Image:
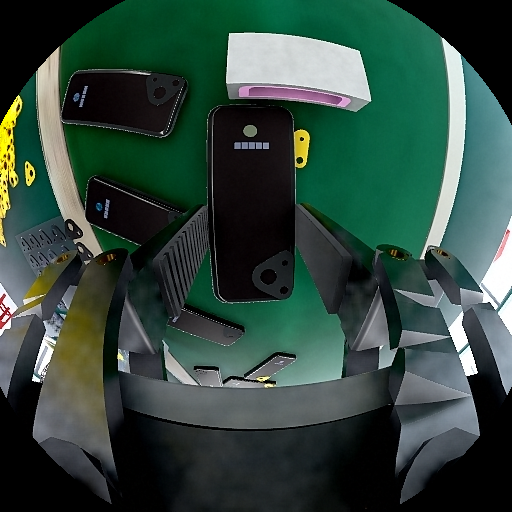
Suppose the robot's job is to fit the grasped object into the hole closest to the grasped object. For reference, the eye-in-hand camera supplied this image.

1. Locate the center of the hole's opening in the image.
(297, 94)

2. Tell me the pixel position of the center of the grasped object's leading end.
(250, 105)

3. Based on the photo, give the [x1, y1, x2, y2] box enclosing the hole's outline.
[248, 86, 344, 104]

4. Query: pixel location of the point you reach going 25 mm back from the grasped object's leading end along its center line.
(251, 144)

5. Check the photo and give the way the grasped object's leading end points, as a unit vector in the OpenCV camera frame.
[-0.02, -0.97, -0.25]

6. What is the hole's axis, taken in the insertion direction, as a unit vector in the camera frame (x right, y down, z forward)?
[-0.01, -0.96, -0.26]

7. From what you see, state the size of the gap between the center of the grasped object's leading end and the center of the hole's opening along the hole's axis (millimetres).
1

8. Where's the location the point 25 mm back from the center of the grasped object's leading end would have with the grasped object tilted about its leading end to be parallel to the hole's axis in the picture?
(250, 144)

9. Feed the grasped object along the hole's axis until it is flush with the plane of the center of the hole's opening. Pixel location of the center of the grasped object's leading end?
(250, 104)

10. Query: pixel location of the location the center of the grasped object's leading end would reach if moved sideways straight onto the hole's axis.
(297, 95)

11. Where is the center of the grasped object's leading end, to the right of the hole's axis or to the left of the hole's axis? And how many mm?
25 mm left

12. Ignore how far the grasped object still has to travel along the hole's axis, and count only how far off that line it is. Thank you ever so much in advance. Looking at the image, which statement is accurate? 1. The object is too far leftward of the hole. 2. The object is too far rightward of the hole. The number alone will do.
1

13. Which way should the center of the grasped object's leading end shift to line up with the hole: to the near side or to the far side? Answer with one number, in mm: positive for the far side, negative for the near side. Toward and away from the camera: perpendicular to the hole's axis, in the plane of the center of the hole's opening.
-11

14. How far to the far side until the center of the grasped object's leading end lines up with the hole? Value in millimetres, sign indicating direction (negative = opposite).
-11

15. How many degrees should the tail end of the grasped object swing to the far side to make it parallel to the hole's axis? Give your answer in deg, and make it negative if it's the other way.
1

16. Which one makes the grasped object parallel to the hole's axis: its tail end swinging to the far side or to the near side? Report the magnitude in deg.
1° to the far side

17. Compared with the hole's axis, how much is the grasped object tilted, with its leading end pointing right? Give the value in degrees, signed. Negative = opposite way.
0

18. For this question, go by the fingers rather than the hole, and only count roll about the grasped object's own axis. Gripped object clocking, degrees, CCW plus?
-4°

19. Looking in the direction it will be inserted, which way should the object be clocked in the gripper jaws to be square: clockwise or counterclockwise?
Counterclockwise

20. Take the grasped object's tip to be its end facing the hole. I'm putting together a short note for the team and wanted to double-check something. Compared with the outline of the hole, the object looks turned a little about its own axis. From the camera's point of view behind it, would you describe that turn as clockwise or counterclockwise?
Clockwise

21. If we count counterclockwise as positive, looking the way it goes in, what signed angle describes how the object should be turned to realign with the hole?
3°
